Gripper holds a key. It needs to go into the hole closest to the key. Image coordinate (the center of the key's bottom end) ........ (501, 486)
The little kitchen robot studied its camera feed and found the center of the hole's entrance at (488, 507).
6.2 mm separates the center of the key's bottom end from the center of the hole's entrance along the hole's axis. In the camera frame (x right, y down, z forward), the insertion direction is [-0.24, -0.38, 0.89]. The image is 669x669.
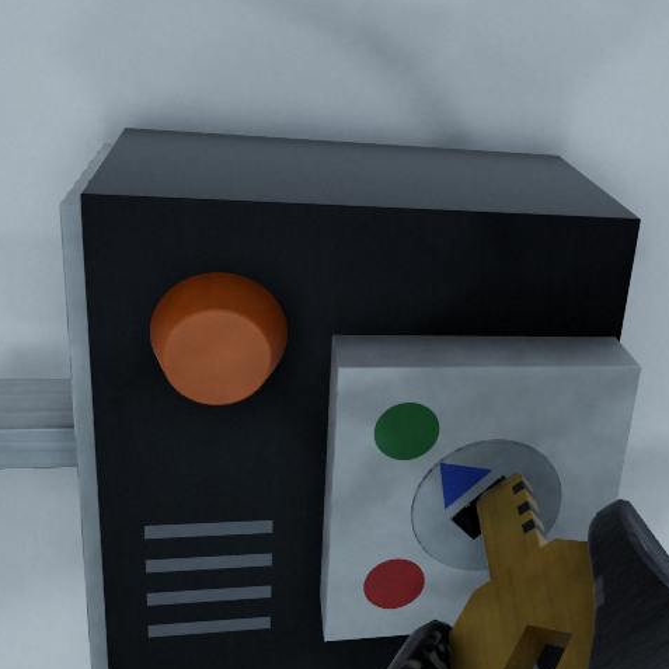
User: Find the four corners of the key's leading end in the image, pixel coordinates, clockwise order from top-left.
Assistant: (477, 494), (517, 467), (526, 478), (486, 504)
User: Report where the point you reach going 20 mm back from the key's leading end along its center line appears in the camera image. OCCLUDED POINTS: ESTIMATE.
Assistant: (518, 556)
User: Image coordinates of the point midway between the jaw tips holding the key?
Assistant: (555, 625)
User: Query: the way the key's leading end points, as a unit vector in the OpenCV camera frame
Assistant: [-0.15, -0.42, 0.90]
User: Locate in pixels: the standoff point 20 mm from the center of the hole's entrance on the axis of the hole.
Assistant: (513, 573)
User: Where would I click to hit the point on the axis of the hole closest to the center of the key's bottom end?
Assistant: (495, 526)
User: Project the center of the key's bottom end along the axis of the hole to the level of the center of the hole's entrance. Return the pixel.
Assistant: (494, 468)
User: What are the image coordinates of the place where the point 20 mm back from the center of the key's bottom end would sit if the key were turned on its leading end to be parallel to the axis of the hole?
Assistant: (530, 552)
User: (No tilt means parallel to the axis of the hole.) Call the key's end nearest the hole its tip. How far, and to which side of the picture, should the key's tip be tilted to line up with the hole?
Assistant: 5.9° to the left
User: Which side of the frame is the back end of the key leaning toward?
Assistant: Left
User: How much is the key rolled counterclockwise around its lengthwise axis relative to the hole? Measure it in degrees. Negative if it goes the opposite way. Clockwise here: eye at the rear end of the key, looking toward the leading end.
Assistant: -3.3
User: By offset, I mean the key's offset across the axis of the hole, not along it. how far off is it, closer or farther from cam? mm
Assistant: closer, 8 mm
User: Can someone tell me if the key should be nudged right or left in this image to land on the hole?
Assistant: It should be nudged left.
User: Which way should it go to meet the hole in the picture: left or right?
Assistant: Left
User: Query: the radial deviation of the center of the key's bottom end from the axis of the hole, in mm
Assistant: 9 mm
